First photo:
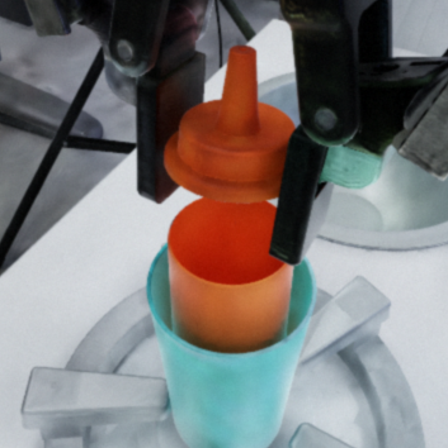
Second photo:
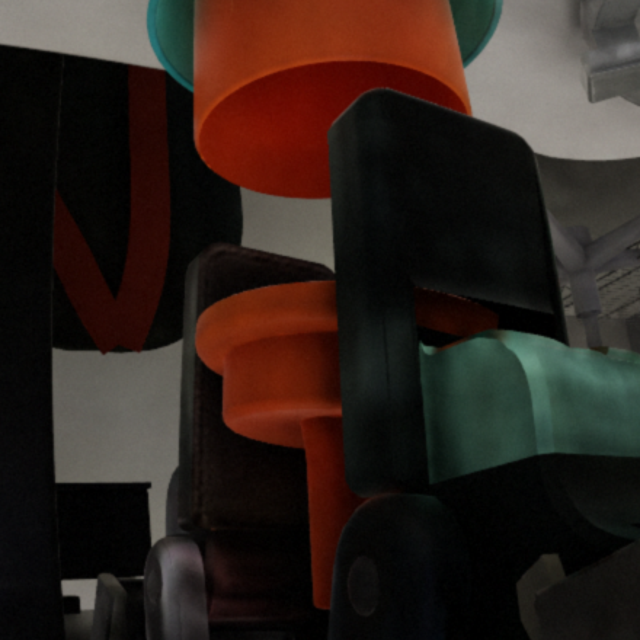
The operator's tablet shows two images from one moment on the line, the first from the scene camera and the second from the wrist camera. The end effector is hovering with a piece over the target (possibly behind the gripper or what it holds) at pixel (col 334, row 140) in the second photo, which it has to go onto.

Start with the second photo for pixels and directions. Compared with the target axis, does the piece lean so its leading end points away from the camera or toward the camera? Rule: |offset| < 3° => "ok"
ok

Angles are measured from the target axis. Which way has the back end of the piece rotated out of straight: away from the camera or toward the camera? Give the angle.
Toward the camera, 2.3°

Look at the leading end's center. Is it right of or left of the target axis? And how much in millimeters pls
left, 0.3 mm

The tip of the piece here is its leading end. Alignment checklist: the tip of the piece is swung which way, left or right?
right

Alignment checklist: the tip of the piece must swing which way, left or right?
left
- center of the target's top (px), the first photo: (231, 234)
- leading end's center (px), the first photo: (235, 161)
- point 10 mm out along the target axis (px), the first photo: (232, 208)
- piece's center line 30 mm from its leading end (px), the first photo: (242, 49)
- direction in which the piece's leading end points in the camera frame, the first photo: [-0.05, 0.90, 0.44]
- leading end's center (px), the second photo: (354, 338)
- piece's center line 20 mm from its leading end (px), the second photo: (346, 516)
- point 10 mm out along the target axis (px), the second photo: (342, 211)
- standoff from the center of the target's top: 26.0 mm
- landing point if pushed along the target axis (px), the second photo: (332, 139)
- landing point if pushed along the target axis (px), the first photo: (232, 233)
